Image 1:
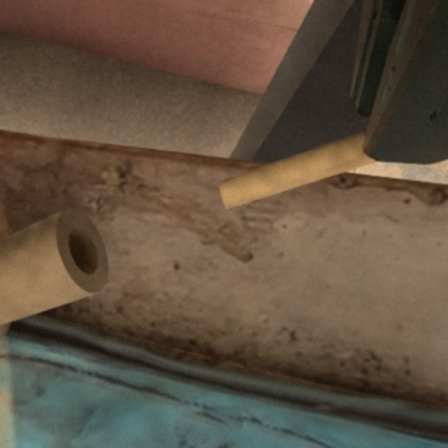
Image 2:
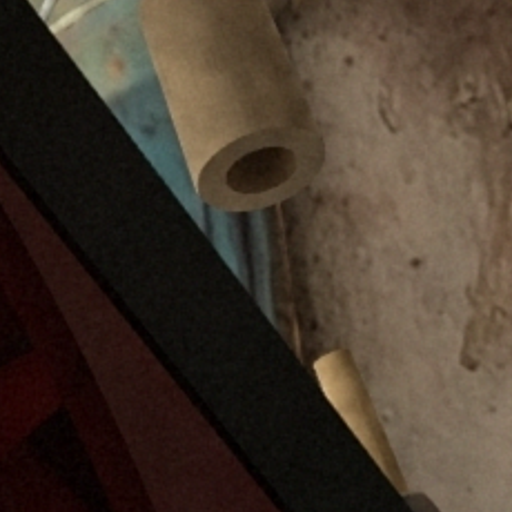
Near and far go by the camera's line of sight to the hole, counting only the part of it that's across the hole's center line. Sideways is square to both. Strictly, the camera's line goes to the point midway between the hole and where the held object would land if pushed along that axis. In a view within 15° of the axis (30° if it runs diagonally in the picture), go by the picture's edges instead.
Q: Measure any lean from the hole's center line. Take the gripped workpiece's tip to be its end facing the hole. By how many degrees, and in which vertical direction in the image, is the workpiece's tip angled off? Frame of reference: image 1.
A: 4° up

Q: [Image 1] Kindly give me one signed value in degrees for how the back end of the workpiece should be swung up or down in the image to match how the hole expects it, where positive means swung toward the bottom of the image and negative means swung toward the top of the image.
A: -4°

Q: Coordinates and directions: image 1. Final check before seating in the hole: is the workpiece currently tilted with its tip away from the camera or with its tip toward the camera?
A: It is tilted with its tip 7° toward the camera.
